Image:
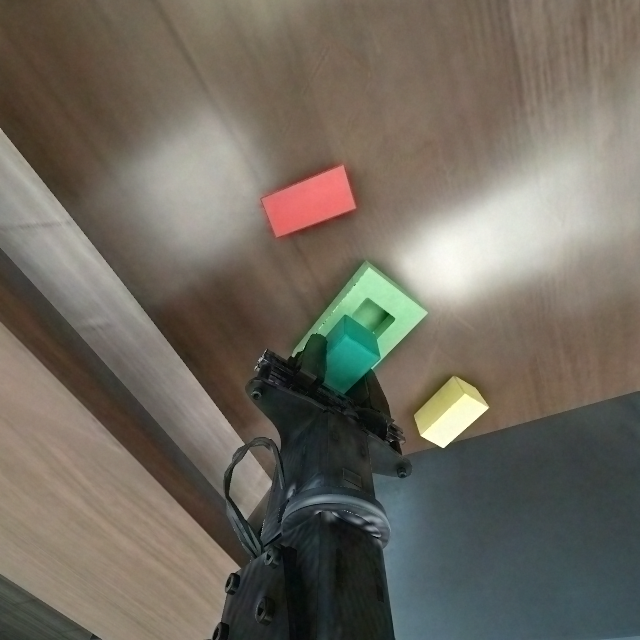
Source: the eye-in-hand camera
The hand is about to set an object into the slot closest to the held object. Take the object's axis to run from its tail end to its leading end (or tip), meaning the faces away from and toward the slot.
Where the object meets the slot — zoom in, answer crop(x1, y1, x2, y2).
crop(280, 270, 450, 440)
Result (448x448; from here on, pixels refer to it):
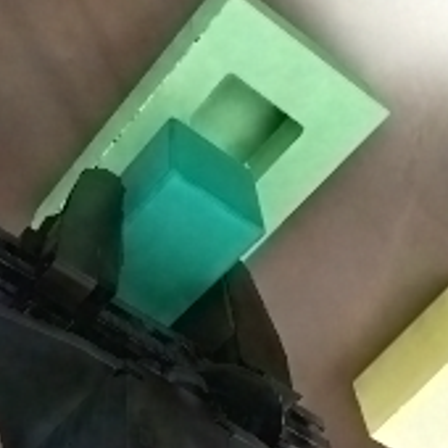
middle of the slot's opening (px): (202, 173)

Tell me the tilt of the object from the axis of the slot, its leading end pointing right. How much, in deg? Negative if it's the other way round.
1
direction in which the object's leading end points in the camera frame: [0.07, -0.46, 0.88]
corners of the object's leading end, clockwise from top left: (171, 113), (255, 171), (124, 305), (46, 257)
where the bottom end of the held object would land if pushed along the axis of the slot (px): (147, 180)

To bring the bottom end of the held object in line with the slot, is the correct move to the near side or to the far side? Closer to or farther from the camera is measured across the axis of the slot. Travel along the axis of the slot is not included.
near side

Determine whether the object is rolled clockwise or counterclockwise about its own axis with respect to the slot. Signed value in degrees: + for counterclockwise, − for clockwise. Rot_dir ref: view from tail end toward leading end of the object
0

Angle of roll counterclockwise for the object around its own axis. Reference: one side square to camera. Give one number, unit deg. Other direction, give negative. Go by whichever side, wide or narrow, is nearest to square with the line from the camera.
-35
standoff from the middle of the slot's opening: 22.7 mm
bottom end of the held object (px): (146, 216)
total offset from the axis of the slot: 17.4 mm
